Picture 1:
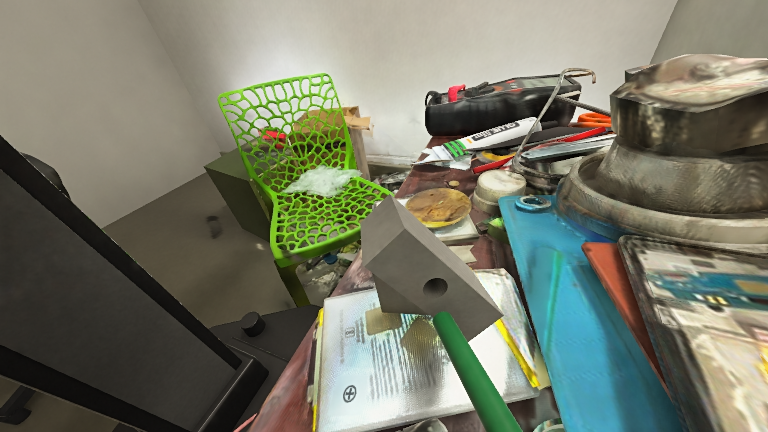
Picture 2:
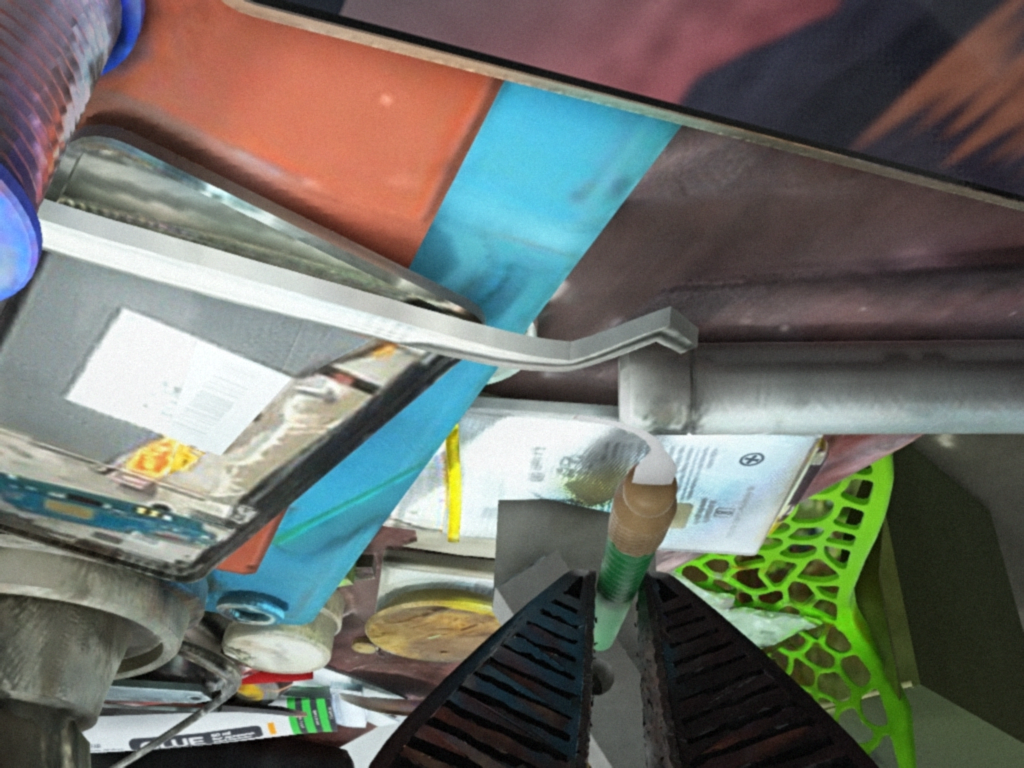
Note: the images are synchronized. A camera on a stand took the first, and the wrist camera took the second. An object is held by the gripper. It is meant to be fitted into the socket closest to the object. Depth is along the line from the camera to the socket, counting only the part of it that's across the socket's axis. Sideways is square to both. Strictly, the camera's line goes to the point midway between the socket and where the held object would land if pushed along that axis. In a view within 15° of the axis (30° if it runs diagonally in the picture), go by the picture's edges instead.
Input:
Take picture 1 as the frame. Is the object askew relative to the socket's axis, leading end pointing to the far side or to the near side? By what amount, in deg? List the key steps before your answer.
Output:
If it were straight, the object would be seen about 49° from end-on
It's seen about 47° from end-on
Its tail end leans 49 - 47 = 2° to the near side, so its leading end points to the far side
Answer: Far side, 2°
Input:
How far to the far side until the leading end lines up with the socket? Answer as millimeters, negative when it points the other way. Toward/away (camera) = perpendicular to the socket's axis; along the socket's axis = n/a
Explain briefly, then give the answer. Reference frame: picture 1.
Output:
Leading end at (441, 318), socket at (435, 288)
Gap along the axis ≈ 4.9 mm
Pushed straight in, it lands at (436, 307)
Its miss has a component of 18.0 px to the far side
Scale that way ≈ 2.33 px/mm
Offset = 18.0 / 2.33 = 7.7 mm
Answer: -7.7
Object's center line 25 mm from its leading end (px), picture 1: (486, 399)
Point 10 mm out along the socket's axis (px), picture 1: (445, 311)
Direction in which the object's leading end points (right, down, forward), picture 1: [-0.18, -0.33, 0.93]
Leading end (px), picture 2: (600, 636)
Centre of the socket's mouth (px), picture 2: (596, 676)
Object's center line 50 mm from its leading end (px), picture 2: (610, 603)
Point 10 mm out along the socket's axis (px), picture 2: (601, 670)
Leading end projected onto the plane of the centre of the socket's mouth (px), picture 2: (597, 640)
